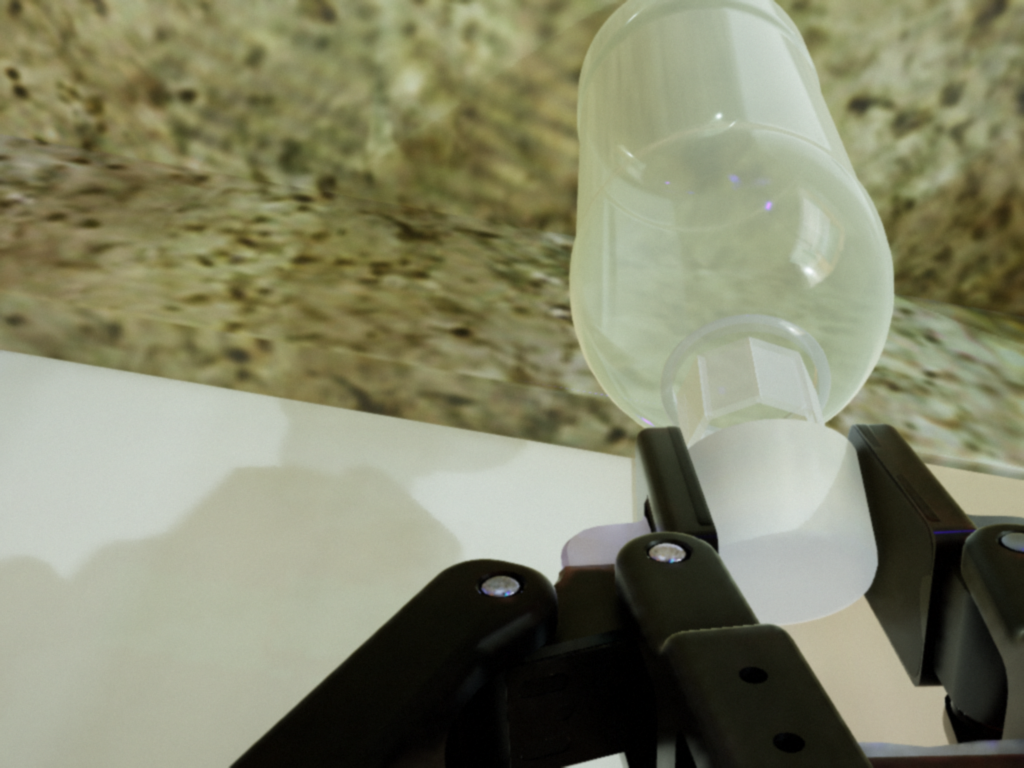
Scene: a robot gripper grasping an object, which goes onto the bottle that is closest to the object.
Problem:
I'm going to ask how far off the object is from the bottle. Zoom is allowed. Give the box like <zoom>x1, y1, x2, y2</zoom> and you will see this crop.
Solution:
<zoom>640, 360, 960, 680</zoom>
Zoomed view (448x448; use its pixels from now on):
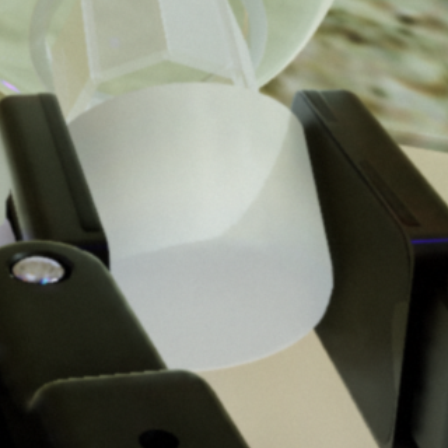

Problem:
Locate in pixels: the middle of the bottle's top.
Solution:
(162, 131)

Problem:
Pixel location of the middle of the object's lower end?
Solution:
(173, 158)

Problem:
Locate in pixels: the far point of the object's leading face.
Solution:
(185, 225)

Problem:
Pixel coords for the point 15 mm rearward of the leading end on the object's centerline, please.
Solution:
(193, 280)

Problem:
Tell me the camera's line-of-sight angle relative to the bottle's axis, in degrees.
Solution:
40°

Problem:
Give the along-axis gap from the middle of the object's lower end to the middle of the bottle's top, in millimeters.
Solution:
4.7 mm

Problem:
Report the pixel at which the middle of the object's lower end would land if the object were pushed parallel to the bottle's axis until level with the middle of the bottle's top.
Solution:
(168, 131)

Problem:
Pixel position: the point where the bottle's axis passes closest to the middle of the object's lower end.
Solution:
(167, 159)

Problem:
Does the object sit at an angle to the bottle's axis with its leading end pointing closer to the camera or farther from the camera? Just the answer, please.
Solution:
Closer

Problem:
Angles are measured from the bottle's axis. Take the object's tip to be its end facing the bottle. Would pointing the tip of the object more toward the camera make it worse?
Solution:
Yes
